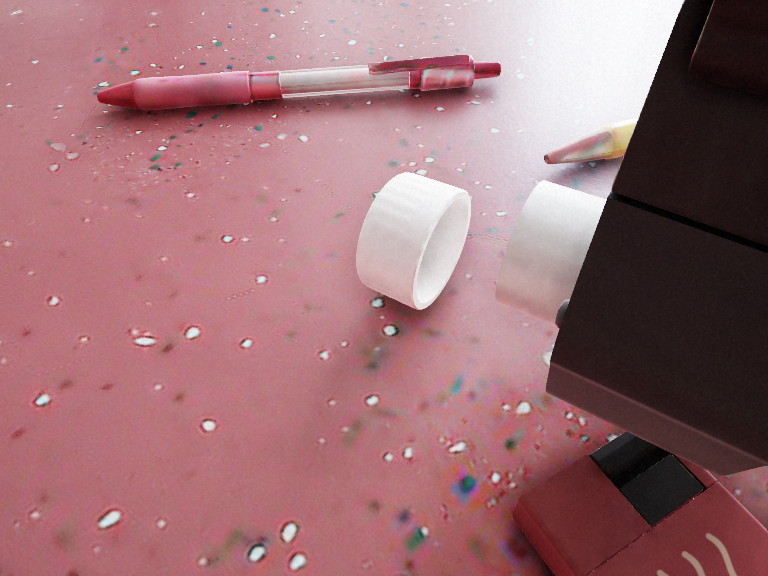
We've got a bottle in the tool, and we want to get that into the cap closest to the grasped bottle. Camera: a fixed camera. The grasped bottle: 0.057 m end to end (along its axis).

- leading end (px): (521, 243)
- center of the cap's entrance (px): (443, 251)
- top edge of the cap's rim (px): (464, 198)
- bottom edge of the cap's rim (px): (422, 303)
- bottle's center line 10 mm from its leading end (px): (569, 259)
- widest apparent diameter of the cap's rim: 112 px
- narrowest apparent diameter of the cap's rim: 33 px
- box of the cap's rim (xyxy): [416, 198, 468, 302]
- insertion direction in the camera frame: [-0.86, -0.37, 0.36]
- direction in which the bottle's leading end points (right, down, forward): [-0.86, -0.36, 0.36]
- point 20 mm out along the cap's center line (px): (522, 282)
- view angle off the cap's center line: 73.1 degrees
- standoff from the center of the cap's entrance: 19 mm
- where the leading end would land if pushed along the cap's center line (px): (437, 211)

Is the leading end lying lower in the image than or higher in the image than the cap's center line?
higher

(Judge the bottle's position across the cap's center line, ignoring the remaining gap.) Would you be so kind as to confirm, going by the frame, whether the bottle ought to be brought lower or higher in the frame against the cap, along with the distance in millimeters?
Lower, 8 mm

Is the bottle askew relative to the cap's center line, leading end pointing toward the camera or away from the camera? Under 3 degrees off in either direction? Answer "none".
none

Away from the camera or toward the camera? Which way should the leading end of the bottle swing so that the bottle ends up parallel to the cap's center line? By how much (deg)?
0.0 degrees

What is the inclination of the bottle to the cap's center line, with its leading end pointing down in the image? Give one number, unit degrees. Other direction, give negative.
+1.0

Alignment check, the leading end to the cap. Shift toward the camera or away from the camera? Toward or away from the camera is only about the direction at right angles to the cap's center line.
away
